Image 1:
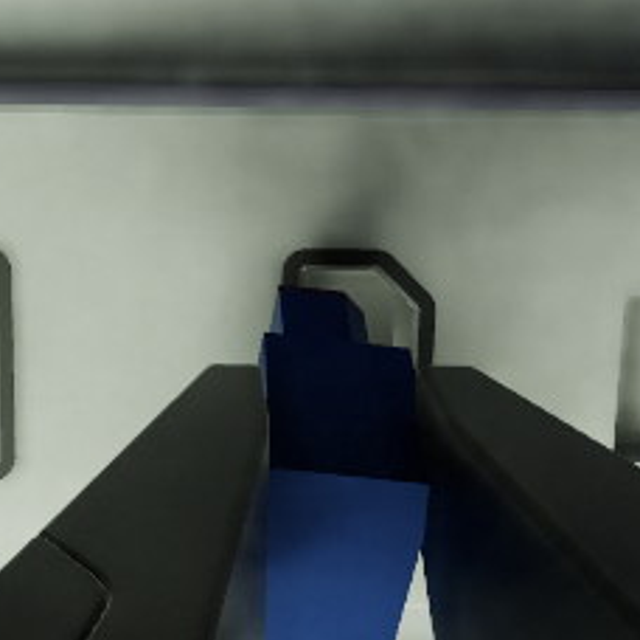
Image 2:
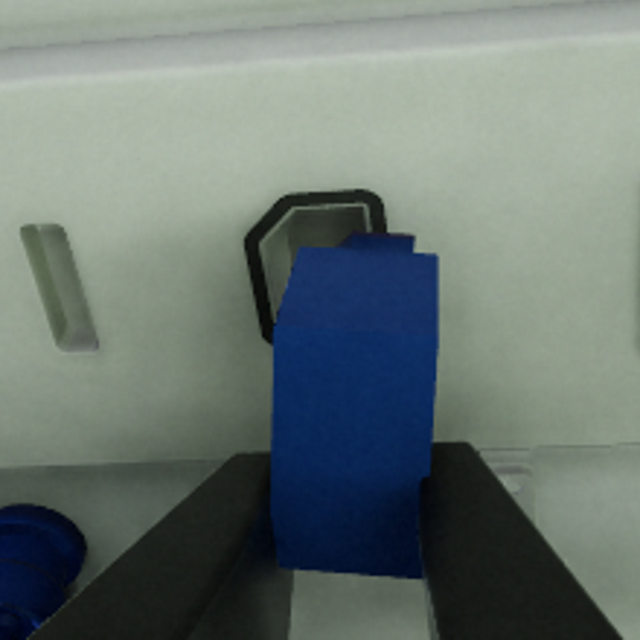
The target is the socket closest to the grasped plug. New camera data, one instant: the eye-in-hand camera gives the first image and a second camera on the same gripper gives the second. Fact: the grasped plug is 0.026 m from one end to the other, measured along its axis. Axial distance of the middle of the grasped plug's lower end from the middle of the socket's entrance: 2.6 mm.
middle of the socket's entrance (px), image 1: (353,364)
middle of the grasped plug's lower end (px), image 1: (307,364)
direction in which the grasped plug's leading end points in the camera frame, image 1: [-0.01, -0.47, 0.88]
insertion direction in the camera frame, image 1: [-0.02, -0.23, 0.97]
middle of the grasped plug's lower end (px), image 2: (370,311)
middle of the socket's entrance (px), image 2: (325,288)
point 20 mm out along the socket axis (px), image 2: (309,436)
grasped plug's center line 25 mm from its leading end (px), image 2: (351,448)
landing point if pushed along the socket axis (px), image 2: (371,294)
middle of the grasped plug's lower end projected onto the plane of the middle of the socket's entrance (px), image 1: (305,353)

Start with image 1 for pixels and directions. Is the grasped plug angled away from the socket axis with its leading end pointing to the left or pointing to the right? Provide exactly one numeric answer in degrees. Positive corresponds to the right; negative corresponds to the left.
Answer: 4

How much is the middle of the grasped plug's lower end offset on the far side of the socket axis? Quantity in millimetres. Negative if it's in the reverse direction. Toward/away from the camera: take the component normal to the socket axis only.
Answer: -2

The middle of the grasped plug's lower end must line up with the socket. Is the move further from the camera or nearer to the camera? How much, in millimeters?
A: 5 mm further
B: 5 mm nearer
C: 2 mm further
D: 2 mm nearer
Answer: C

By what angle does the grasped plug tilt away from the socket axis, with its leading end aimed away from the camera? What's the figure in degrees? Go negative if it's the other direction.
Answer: -14

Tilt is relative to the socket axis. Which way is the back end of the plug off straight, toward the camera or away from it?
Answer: Away from the camera, by 14°.
